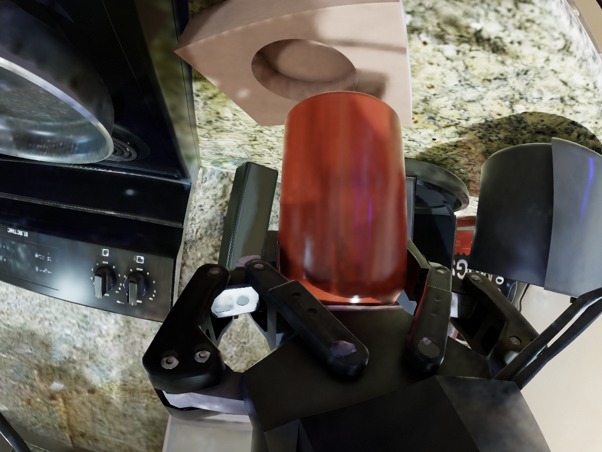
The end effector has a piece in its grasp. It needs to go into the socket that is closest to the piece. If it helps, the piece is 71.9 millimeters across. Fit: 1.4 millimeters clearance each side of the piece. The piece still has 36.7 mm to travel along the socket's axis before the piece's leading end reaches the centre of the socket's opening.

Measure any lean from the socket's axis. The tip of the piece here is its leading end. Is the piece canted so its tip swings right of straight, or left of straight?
Left

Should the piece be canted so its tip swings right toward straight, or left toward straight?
Right

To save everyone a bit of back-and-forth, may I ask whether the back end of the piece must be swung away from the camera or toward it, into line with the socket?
Away

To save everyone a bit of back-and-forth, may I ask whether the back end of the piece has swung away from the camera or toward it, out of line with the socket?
Toward

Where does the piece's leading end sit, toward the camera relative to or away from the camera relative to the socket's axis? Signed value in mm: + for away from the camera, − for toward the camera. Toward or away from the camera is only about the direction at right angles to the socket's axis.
-6.4

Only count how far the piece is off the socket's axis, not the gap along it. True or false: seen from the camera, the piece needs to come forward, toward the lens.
False
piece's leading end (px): (342, 121)
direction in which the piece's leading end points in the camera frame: [0.04, -1.00, 0.08]
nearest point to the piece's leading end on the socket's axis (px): (295, 118)
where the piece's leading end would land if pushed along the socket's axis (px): (348, 77)
